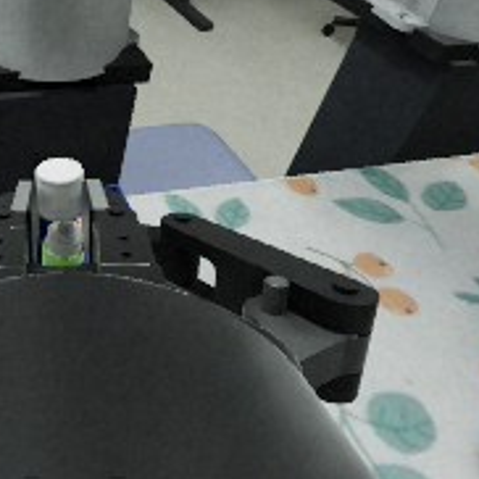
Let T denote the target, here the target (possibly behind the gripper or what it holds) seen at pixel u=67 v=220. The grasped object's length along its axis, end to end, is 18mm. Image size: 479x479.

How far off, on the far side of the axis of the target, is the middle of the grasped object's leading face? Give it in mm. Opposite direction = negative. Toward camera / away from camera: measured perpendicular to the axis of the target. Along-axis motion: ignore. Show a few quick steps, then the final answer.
Lower end at (60, 209), target at (67, 220)
Gap along the axis ≈ 7.9 mm
Pushed straight on, it lands at (58, 223)
Its miss has a component of 3.7 px toward the camera
Scale that way ≈ 1.72 px/mm
Offset = 3.7 / 1.72 = 2.2 mm
Final answer: -2.2
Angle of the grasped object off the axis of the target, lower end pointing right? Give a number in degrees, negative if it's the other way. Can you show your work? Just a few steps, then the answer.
Lower end at (60, 209)
10 mm back along its center line: (59, 187)
If it were straight, that would be at (62, 190)
The difference has a component of 2.6 px left
At about 2.63 px/mm, that's 2.6 / 2.63 = 1.0 mm
Its tail end leans asin(1.0 / 10) = 6° that way, so its lower end points right
Final answer: 6
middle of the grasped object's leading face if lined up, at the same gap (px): (68, 206)
